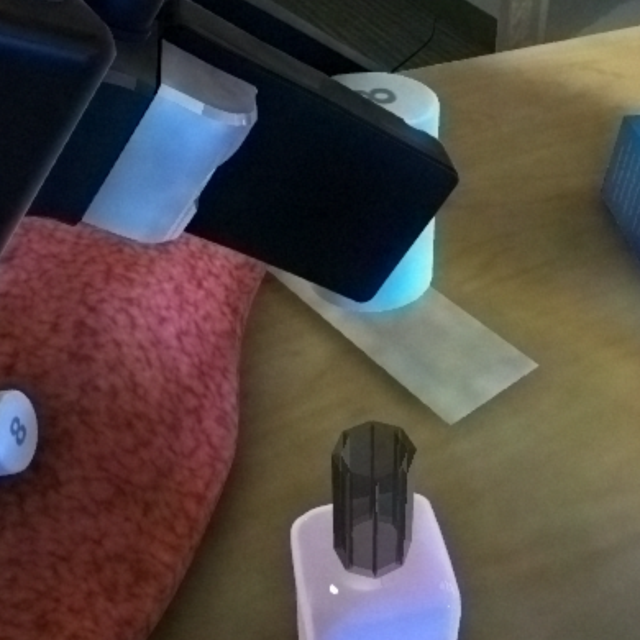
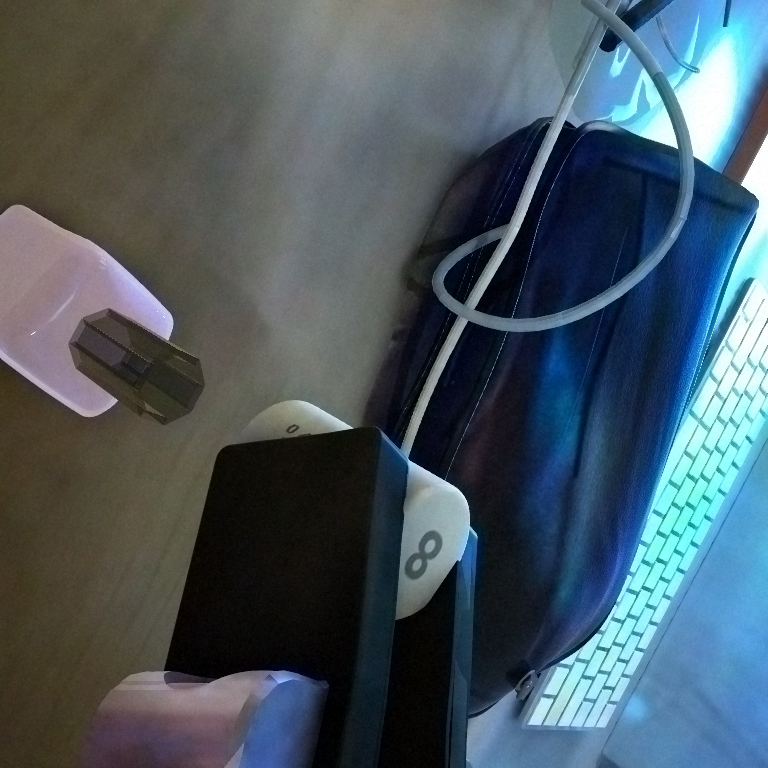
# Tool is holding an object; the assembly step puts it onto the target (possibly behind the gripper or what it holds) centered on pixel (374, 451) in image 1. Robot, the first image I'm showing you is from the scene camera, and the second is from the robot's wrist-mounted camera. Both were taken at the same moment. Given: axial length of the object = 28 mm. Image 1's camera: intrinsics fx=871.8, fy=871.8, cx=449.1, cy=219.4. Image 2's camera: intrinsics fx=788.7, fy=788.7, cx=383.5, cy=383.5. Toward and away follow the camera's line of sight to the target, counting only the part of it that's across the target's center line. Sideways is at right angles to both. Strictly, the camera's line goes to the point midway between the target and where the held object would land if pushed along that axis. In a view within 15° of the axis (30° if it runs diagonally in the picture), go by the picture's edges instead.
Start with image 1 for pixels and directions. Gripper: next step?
Shift the object 3.3 mm toward the viewer. Then slide it straight on.
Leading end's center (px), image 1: [369, 273]
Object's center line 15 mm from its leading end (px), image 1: [370, 182]
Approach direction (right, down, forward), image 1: [-0.05, 0.83, 0.55]
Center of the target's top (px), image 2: [170, 387]
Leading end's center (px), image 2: [279, 460]
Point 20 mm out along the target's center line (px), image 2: [237, 434]
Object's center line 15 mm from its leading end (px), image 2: [351, 508]
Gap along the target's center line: 33.3 mm
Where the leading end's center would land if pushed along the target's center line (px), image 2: [157, 377]
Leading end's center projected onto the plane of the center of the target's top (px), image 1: [369, 436]
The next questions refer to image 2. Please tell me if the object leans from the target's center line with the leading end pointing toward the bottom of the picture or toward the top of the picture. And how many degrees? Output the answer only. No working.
0.8 degrees down
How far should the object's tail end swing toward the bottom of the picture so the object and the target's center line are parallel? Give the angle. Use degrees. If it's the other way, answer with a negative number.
0.8
